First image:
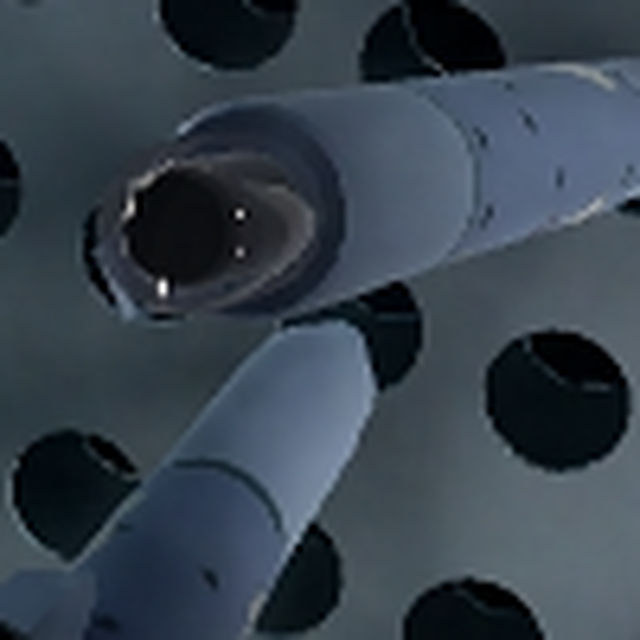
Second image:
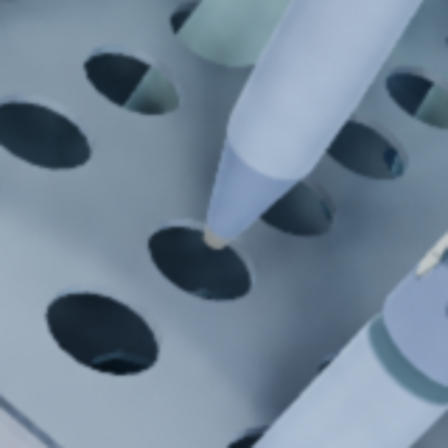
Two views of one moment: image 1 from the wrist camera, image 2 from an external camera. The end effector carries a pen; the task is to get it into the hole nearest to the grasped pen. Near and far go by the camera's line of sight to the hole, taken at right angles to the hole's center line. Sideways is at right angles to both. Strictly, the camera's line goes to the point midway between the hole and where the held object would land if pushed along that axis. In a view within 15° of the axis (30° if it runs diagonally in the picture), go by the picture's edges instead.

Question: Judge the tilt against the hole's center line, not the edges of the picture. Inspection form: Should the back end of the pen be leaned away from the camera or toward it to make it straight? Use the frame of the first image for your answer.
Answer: The back end should be leaned 3° away from the camera.

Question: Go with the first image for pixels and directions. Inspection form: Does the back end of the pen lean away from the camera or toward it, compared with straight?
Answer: The back end leans 3° toward the camera.

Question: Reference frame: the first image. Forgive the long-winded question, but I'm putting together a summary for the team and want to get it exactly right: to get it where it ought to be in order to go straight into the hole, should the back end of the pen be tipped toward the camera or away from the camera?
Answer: Away
